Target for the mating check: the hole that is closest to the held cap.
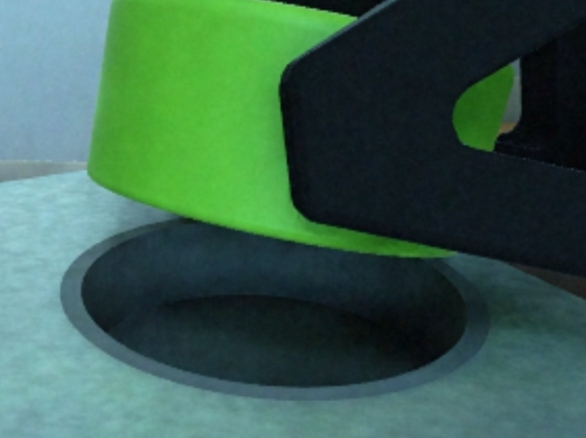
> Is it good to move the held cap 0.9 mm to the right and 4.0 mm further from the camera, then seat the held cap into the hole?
No. That move goes the wrong way. Swing the held cap's top 7 degrees to the left and 13 degrees nearer to the camera, pivoting on its leading end. Move the held cap 0.9 mm to the right and 4.0 mm nearer to the camera. Then push it straight in.
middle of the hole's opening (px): [271, 288]
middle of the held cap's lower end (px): [272, 209]
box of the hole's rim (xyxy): [82, 220, 467, 387]
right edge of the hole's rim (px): [465, 304]
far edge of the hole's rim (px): [277, 221]
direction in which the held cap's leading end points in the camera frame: [-0.18, 0.92, 0.34]
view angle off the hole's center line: 65 degrees
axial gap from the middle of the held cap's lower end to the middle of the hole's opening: 9.2 mm
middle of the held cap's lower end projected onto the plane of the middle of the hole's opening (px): [266, 275]
